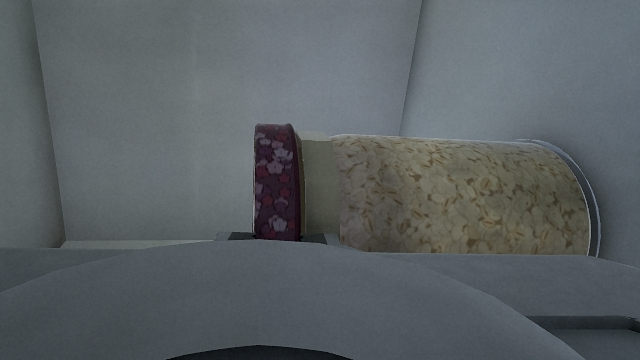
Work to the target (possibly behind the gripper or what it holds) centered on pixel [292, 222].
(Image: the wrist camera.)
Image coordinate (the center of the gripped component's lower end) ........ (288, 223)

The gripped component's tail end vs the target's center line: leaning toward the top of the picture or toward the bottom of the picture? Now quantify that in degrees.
down, 0.8°
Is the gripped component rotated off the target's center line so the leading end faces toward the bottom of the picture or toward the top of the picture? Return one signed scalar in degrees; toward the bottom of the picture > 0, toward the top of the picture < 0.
-0.8
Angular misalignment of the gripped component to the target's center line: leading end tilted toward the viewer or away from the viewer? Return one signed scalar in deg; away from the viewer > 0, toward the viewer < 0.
-0.7
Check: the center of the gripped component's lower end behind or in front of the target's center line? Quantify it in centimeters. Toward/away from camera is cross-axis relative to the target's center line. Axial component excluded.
Unclear from this view: probably between 1.3 cm in front and 0.6 cm behind. A closer look or another angle would help.
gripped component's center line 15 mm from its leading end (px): (259, 223)
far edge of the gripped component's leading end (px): (280, 223)
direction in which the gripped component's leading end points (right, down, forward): [0.98, 0.02, 0.18]
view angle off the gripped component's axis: 84.4°
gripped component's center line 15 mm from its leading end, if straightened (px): (259, 223)
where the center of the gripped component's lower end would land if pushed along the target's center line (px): (291, 223)
